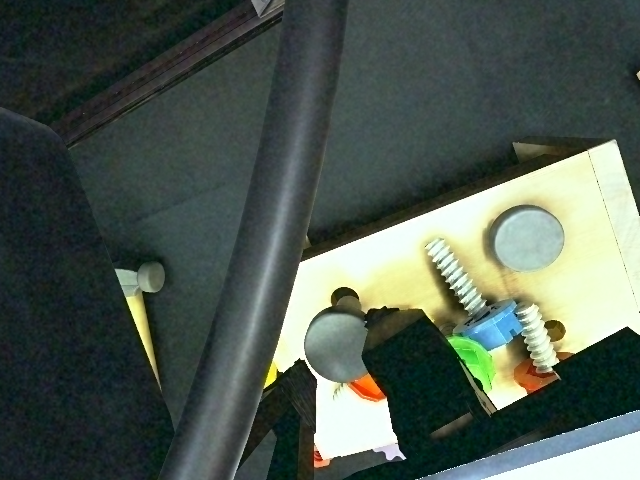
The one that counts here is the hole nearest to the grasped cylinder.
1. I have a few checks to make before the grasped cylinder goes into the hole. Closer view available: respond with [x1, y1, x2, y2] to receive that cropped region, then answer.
[270, 250, 390, 370]
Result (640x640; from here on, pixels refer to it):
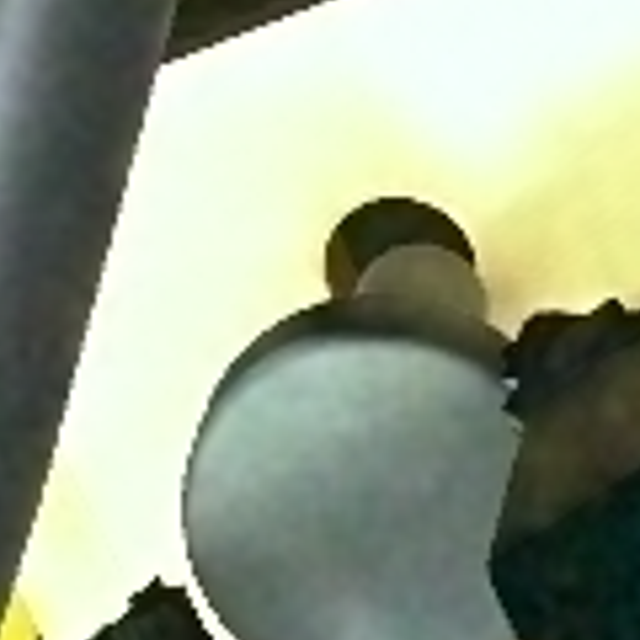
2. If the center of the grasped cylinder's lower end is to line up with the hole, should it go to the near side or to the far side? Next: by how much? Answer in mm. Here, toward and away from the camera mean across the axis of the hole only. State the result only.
near side, 2.0 mm
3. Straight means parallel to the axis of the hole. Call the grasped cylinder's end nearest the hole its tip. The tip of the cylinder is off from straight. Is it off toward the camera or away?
away
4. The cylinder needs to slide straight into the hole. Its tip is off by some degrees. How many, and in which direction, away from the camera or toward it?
6 degrees, away from the camera.
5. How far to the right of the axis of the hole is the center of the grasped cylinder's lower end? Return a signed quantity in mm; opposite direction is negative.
+3.3
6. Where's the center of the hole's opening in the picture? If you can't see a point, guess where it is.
[399, 269]
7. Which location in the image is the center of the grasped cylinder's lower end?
[421, 307]
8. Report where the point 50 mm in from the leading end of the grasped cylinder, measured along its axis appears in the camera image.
[382, 502]
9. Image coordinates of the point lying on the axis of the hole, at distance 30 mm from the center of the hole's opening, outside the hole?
[363, 395]
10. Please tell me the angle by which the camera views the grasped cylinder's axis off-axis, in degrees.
19°
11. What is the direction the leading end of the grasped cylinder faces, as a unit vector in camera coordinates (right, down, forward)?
[0.13, -0.16, 0.98]
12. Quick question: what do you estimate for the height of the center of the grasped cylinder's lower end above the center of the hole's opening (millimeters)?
3.4 mm
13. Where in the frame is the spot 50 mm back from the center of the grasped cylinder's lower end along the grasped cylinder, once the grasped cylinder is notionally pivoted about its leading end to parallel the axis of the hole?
[360, 553]
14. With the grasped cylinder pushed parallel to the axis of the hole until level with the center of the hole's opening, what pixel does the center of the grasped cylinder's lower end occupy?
[425, 294]
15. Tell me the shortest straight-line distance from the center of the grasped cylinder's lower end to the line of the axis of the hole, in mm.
3.8 mm
